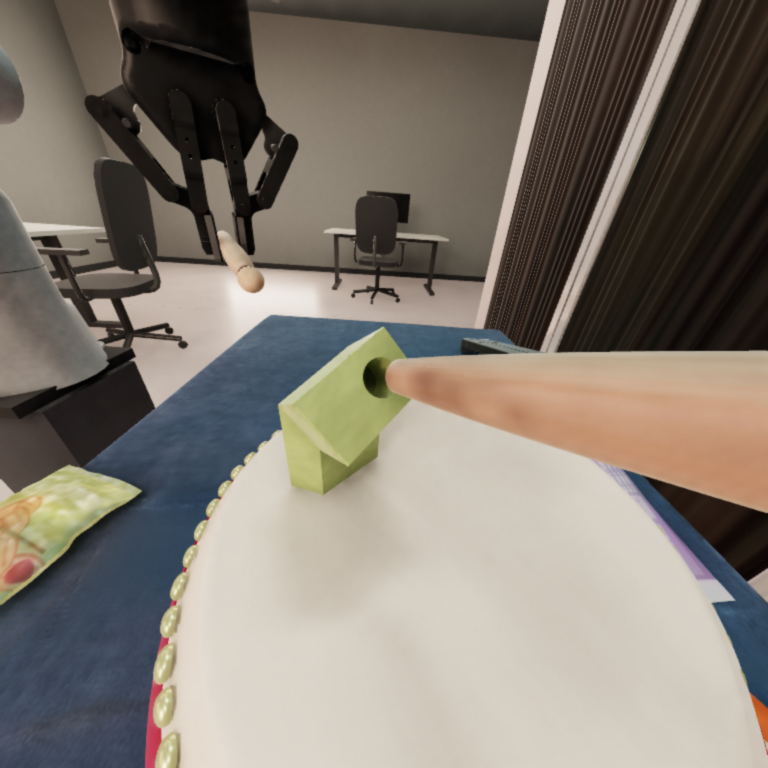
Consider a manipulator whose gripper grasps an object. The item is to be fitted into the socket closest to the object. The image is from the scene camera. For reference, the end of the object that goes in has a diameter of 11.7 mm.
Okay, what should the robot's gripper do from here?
Swing the object's rear end 11 deg up in the image and 6 deg closer to the camera, pivoting on its leading end. Then push it straight in.

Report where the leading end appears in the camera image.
(396, 375)

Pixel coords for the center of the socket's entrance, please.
(382, 377)

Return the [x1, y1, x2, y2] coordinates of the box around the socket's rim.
[363, 357, 399, 398]

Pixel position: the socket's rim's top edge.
(378, 357)

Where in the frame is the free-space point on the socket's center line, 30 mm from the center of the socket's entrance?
(446, 365)

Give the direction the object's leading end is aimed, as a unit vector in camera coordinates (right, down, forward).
[-0.56, -0.11, 0.82]

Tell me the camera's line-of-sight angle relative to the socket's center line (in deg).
27

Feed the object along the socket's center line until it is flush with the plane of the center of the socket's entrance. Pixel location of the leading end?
(381, 378)

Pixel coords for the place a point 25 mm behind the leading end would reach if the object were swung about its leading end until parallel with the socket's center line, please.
(458, 363)
